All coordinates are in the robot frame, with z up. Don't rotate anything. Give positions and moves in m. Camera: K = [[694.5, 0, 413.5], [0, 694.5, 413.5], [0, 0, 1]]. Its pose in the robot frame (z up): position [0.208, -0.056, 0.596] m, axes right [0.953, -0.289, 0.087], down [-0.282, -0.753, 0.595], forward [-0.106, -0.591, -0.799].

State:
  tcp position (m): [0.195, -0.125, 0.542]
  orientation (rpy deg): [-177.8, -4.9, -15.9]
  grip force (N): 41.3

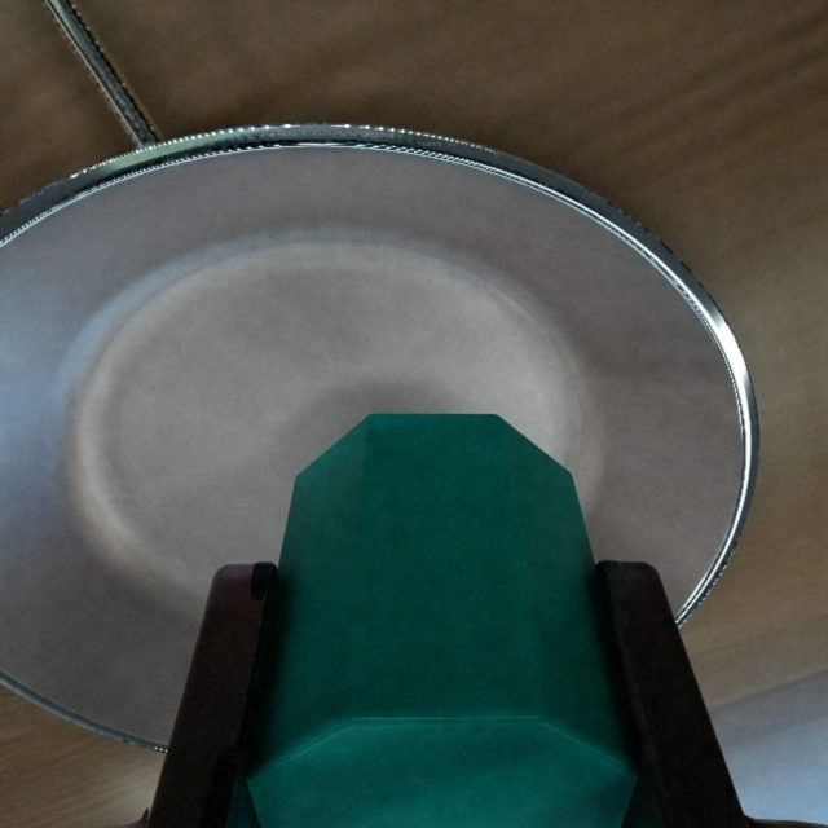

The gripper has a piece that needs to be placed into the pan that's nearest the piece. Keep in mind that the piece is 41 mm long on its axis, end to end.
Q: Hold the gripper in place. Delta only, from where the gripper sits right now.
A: [0.000, 0.000, 0.000]
